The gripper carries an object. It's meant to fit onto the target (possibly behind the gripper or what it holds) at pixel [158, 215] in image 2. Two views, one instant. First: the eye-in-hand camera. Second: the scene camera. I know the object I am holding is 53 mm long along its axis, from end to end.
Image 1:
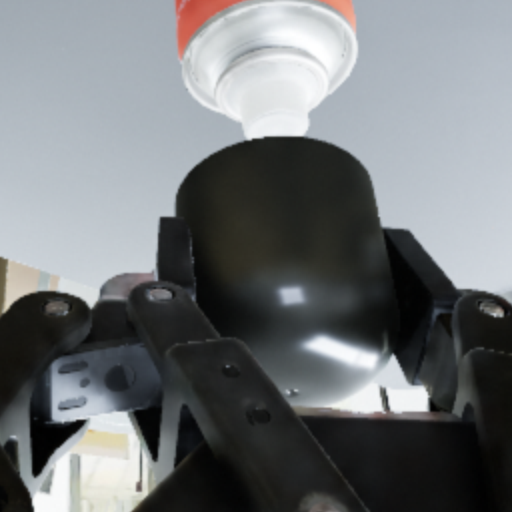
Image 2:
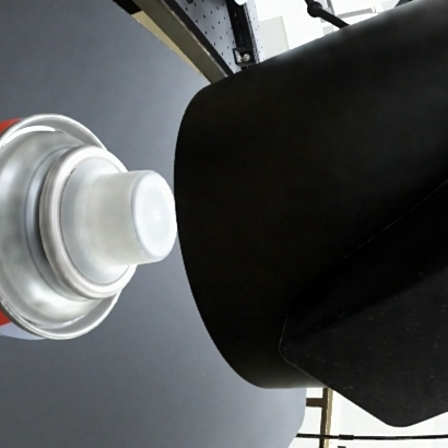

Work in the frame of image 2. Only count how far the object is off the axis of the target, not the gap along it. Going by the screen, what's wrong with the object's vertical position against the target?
It's low

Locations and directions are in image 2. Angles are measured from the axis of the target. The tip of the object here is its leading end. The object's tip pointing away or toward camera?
away

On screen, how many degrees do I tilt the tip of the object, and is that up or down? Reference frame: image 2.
7°, up

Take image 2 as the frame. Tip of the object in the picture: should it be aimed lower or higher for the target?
higher

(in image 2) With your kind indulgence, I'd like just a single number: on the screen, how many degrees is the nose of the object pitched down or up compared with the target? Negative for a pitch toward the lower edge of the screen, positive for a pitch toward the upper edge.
-7°
